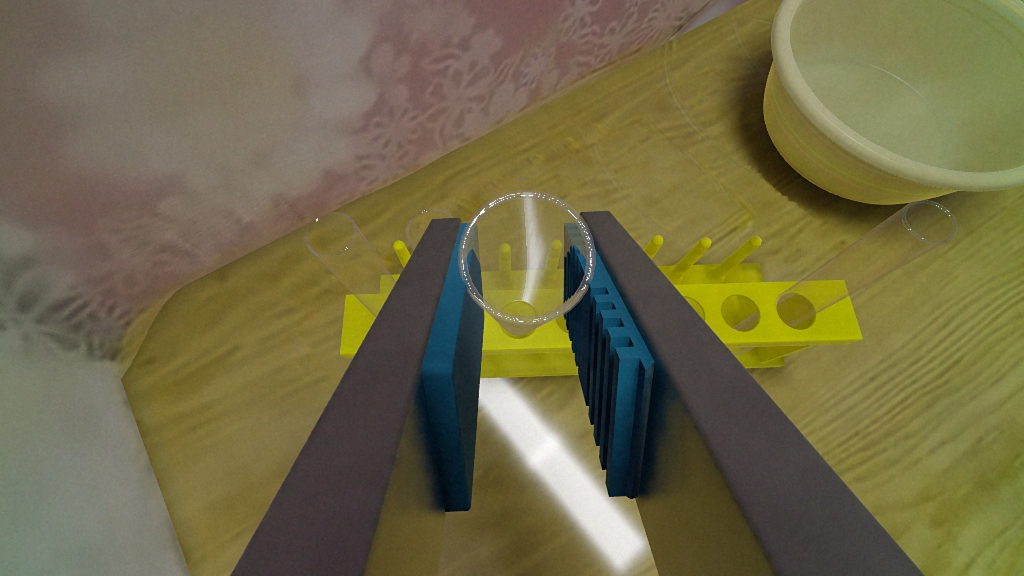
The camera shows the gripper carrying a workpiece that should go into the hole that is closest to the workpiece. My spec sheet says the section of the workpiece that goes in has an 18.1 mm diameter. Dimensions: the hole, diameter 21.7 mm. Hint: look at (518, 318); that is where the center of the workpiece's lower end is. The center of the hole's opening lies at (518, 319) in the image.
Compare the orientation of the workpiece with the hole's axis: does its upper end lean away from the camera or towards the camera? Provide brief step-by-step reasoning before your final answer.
If it were straight, the workpiece would be seen about 17° from end-on
It's seen about 3° from end-on
Its upper end leans 17 - 3 = 14° towards the camera, so its leading end points away from the camera
Answer: towards

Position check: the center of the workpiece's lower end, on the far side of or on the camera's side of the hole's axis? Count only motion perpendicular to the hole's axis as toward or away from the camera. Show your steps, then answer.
Leading end at (518, 318), hole at (518, 319)
Gap along the axis ≈ 10.0 mm
Pushed straight in, it lands at (517, 323)
Its miss has a component of 3.9 px towards the camera
Scale that way ≈ 1.73 px/mm
Offset = 3.9 / 1.73 = 2.3 mm
Answer: camera's side

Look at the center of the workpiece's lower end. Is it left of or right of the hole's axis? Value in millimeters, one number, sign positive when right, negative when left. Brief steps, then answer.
Leading end at (518, 318), hole at (518, 319)
Gap along the axis ≈ 10.0 mm
Pushed straight in, it lands at (517, 323)
Its miss has a component of 0.5 px left
Scale that way ≈ 1.79 px/mm
Offset = 0.5 / 1.79 = 0.3 mm
Answer: -0.3

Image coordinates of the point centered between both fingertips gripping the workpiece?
(522, 269)

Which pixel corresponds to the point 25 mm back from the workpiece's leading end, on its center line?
(518, 316)

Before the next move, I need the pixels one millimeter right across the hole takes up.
1.8

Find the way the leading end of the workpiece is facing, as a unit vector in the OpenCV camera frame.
[0.01, 0.12, 0.99]

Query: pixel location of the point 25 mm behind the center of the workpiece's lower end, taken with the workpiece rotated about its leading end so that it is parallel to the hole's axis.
(519, 303)
